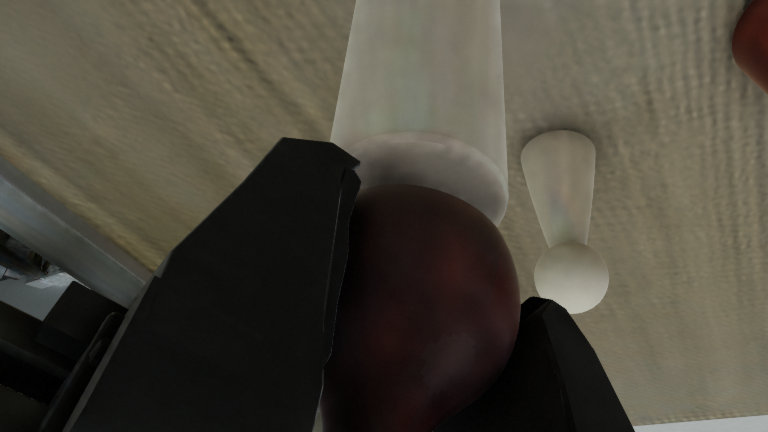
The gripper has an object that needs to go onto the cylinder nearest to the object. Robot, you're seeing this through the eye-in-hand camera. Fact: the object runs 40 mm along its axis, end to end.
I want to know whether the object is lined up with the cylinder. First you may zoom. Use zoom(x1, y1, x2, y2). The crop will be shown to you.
zoom(200, 2, 630, 432)
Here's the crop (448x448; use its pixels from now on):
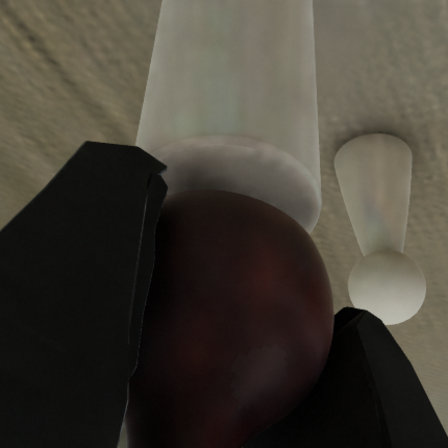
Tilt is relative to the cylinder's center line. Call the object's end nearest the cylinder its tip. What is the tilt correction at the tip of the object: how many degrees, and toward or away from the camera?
5° toward the camera
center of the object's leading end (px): [223, 260]
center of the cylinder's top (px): [222, 213]
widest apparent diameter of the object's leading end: 204 px
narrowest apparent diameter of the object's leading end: 130 px
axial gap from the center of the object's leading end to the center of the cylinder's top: 9 mm
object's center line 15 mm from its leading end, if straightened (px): [216, 355]
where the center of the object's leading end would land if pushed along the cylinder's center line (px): [226, 214]
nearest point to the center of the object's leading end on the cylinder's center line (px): [219, 259]
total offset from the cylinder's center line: 1 mm
